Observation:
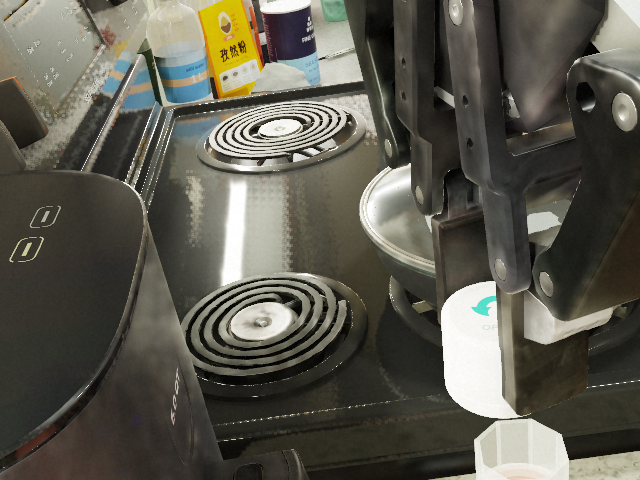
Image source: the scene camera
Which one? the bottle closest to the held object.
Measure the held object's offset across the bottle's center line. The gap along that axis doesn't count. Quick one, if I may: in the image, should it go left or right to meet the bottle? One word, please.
right

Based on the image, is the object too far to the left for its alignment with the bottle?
Yes

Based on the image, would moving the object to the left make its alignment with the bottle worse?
Yes

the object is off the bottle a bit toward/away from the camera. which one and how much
away, 11.5 mm

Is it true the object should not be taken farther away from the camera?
Yes

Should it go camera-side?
Yes.
